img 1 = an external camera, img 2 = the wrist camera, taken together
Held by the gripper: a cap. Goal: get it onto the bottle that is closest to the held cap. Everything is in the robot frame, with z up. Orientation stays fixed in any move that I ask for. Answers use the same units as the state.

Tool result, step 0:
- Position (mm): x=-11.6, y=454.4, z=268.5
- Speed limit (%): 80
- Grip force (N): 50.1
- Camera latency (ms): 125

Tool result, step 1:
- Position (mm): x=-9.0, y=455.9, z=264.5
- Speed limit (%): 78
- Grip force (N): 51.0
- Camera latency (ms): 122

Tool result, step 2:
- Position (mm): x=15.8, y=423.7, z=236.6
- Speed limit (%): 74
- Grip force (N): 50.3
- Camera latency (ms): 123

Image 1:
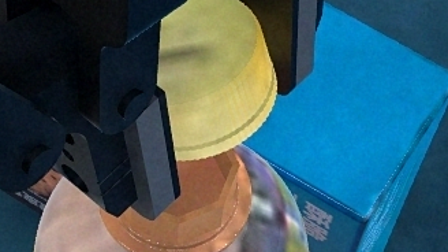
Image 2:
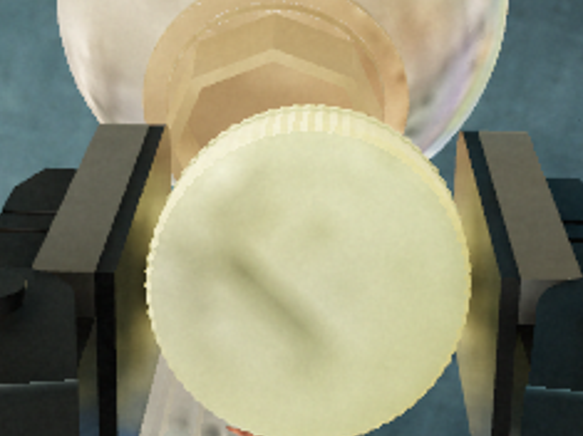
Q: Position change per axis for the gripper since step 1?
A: x=24.8, y=-32.2, z=-27.9
